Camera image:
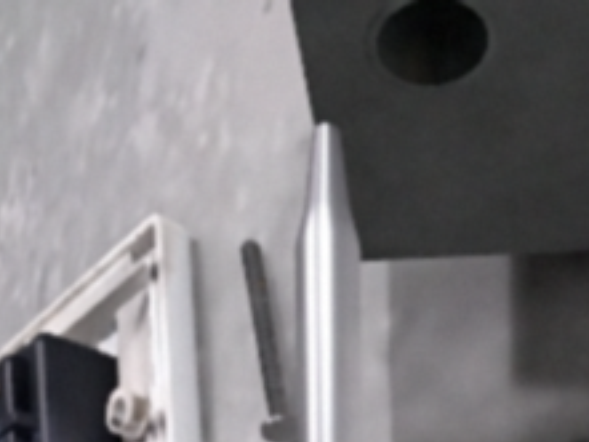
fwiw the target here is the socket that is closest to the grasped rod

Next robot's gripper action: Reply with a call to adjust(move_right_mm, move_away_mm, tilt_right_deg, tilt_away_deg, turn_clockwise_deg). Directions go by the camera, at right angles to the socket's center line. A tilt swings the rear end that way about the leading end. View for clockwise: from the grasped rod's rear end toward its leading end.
adjust(9.4, -0.2, 0, -4, 0)
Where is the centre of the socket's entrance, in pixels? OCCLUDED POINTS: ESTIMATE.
(432, 44)
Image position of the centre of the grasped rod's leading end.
(326, 131)
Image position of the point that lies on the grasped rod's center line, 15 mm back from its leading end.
(328, 306)
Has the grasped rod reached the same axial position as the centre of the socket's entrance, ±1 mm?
no
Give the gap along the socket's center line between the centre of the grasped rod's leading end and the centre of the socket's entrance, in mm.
7.5
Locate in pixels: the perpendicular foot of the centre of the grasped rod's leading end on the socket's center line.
(432, 128)
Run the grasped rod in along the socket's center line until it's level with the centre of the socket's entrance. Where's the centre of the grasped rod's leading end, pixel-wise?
(325, 48)
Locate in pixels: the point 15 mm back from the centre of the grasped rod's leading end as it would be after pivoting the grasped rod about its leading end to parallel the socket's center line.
(327, 300)
